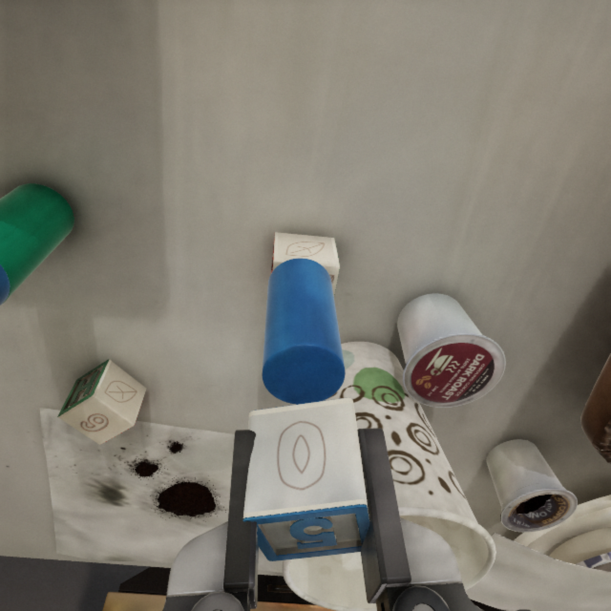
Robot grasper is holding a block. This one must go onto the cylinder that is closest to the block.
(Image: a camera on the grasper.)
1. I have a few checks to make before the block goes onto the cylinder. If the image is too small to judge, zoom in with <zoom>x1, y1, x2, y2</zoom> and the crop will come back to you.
<zoom>110, 180, 490, 560</zoom>
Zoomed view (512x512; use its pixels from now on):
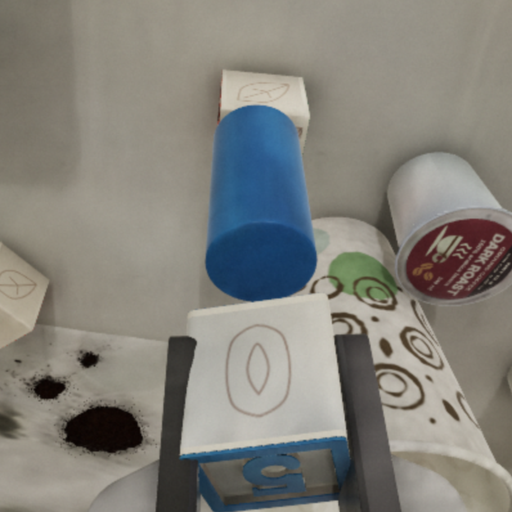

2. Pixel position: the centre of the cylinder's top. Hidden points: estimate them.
[261, 264]

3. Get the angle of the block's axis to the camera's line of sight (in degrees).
59

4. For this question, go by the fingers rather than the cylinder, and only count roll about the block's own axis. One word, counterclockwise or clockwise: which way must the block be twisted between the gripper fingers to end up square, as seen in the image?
clockwise

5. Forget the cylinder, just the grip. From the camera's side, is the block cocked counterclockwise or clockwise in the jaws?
counterclockwise

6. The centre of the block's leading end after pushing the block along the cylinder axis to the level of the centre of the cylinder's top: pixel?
[263, 256]

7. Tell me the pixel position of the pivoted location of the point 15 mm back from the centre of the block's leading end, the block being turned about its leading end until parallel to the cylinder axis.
[270, 398]

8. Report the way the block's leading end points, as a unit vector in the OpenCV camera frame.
[-0.04, -0.69, 0.72]

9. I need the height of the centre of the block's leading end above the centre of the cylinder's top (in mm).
26.4

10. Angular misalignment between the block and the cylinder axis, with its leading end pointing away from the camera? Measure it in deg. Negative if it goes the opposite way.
-9

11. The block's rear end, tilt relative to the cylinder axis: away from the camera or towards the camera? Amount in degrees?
9° away

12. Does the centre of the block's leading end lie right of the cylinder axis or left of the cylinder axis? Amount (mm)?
0.5 mm right

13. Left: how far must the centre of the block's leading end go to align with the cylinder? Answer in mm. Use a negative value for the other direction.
+0.5

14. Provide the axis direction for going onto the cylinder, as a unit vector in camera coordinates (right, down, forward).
[-0.03, -0.57, 0.82]

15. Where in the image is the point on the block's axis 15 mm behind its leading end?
[270, 404]

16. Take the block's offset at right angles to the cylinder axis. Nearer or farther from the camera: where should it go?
farther

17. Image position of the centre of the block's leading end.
[267, 338]

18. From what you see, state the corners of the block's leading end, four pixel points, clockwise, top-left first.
[185, 310], [326, 291], [338, 363], [216, 378]

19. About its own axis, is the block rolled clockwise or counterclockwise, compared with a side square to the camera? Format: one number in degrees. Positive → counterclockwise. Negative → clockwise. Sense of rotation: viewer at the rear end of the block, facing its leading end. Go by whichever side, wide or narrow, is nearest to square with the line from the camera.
+8

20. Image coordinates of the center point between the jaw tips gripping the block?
[266, 355]
